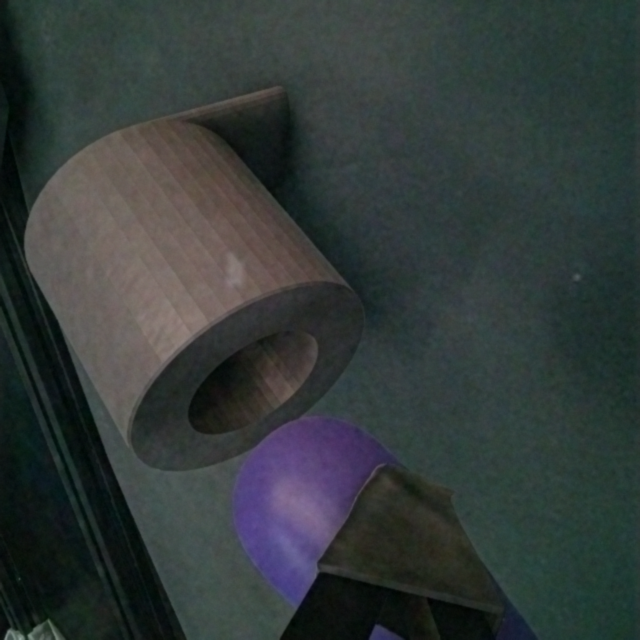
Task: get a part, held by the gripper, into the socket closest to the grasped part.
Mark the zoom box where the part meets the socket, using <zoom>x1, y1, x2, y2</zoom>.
<zoom>0, 220, 390, 610</zoom>
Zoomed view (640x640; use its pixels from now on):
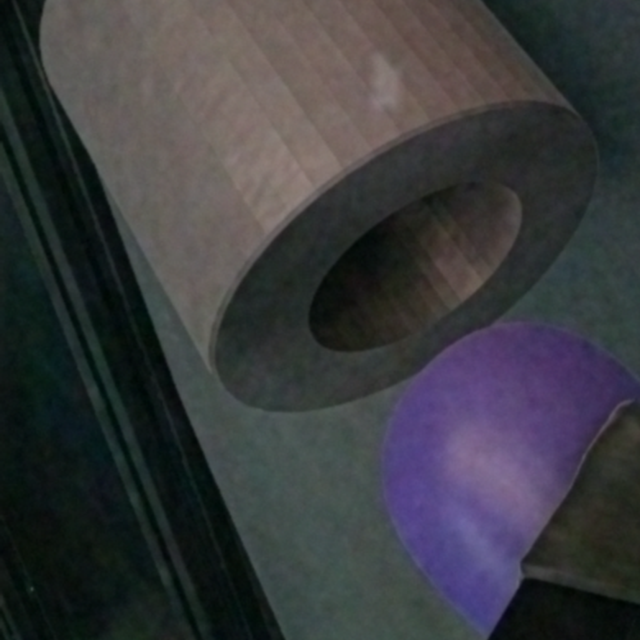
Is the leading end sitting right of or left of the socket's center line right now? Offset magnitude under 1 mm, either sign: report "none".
Left
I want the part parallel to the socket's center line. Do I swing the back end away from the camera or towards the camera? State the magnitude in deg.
5 degrees towards
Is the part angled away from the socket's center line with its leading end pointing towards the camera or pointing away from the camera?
Towards
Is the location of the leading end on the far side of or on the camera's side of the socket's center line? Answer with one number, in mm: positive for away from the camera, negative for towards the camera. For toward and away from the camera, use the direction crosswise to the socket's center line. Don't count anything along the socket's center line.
-17.7
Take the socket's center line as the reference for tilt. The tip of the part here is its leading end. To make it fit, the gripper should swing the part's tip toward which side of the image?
Right
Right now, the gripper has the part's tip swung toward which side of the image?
Left
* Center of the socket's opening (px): (419, 270)
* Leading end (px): (432, 370)
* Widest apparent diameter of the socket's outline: 247 px
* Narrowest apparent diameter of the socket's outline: 114 px
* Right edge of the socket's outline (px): (519, 200)
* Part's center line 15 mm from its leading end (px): (515, 455)
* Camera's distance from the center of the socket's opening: 18.1 cm
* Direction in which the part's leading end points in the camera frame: [-0.69, -0.62, 0.37]
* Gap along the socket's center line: 22.0 mm
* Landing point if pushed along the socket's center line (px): (348, 244)
